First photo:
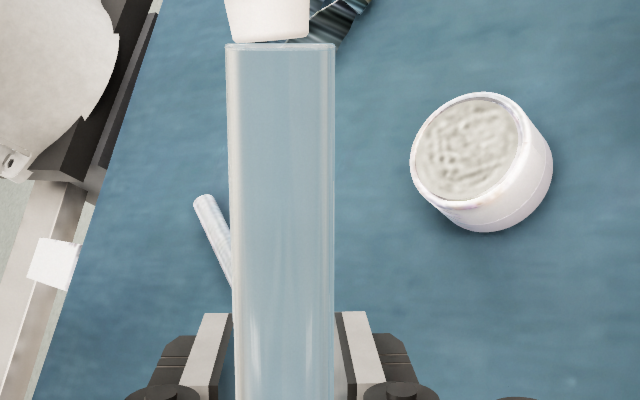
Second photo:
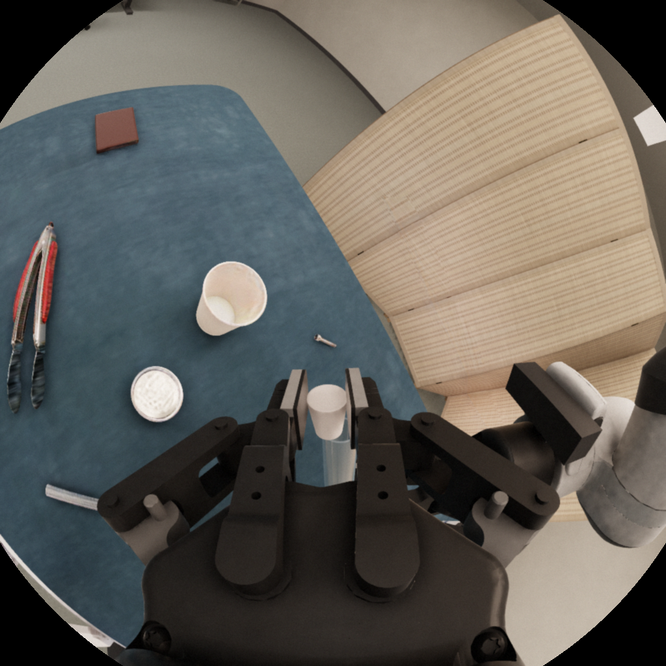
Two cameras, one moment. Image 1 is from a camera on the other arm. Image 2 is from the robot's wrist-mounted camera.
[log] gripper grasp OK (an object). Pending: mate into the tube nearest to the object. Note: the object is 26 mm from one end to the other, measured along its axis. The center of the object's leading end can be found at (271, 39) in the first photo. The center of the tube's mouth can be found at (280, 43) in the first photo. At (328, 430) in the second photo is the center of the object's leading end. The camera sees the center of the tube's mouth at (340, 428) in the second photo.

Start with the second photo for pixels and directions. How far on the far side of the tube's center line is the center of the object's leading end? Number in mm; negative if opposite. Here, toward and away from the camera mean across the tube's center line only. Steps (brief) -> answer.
The second photo: leading end at (328, 430), tube at (340, 428)
The first photo: leading end at (271, 39), tube at (280, 43)
Let g be the gap along the axis, d the offset away from the second photo's camera, and s the offset to the right in the second photo
s ≈ -6.4 mm
In the second photo it looks -1.0 mm out along the axis: 0.71 g + 0.71 d + 0.02 s = -1.0
In the first photo it looks -1.8 mm across the axis (right is positive): 1.0 d - 0.03 s = -1.8
Solving: g = 0.8 mm, d = -2.0 mm
Answer: -2.0
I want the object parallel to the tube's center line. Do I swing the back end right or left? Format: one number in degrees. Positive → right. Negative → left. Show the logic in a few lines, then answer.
Leading end at (328, 430)
20 mm back along its center line: (327, 405)
If it were straight, that would be at (328, 403)
The difference has a component of 0.7 px left
At about 1.93 px/mm, that's 0.7 / 1.93 = 0.4 mm
Its back end leans asin(0.4 / 20) = 1° that way, so its leading end points right
Answer: 1
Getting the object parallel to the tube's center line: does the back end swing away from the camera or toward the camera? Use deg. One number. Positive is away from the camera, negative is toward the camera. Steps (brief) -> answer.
Leading end at (328, 430)
20 mm back along its center line: (327, 405)
If it were straight, that would be at (328, 403)
The difference has a component of 2.2 px toward the camera
At about 1.23 px/mm, that's 2.2 / 1.23 = 1.8 mm
Its back end leans asin(1.8 / 20) = 5° that way, so its leading end points away from the camera
Answer: 5
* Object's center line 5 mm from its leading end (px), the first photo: (268, 14)
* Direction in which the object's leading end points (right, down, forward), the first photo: [0.09, 0.98, 0.19]
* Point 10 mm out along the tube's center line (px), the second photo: (340, 416)
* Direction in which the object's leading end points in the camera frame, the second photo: [0.02, 0.87, 0.50]
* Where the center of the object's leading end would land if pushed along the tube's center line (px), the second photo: (328, 431)
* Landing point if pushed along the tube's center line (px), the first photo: (271, 43)
